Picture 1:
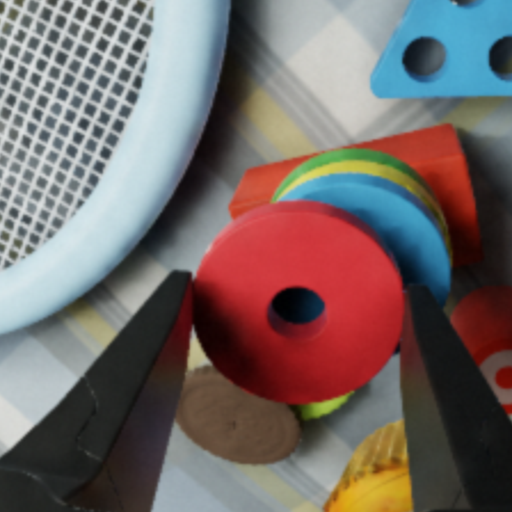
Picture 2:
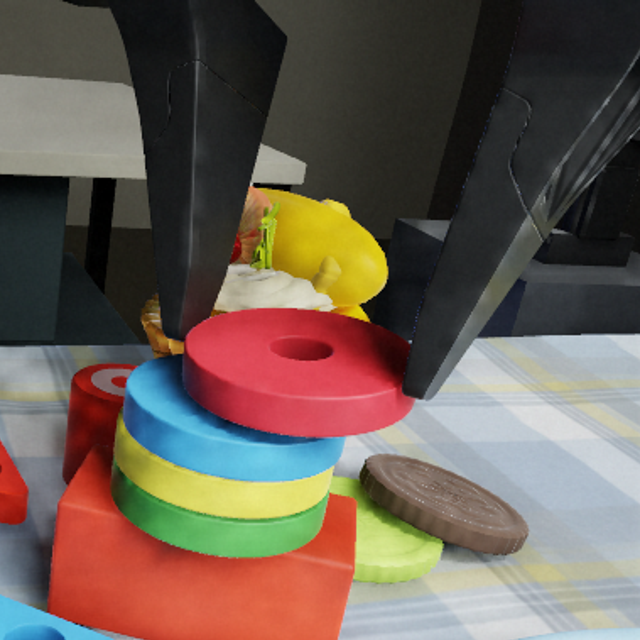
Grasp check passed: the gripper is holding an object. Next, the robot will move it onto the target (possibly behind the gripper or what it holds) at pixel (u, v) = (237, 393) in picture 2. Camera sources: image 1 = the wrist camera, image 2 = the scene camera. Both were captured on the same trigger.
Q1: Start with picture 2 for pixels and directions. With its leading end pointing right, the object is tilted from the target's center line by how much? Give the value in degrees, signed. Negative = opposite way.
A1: 4

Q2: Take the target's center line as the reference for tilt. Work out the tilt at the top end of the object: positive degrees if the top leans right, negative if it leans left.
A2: -4°

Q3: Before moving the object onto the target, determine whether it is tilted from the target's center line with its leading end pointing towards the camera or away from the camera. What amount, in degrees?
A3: away, 3 degrees

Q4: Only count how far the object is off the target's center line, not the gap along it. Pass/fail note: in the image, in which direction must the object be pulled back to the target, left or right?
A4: Left

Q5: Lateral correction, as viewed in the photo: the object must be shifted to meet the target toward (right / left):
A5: Left
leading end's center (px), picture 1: (298, 298)
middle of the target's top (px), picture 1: (349, 280)
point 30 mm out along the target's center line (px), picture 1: (343, 358)
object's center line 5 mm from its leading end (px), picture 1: (297, 308)
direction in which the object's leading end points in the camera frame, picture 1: [0.07, -0.33, 0.94]
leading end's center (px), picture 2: (296, 385)
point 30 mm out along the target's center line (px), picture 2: (264, 243)
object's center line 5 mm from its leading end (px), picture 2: (299, 361)
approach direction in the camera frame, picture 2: [-0.11, 0.91, 0.41]
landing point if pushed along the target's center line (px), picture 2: (292, 404)
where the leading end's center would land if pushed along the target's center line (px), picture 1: (300, 289)

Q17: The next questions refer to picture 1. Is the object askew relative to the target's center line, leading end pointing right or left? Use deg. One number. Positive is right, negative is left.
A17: -3

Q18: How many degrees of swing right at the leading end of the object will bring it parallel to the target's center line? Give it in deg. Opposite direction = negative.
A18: 3
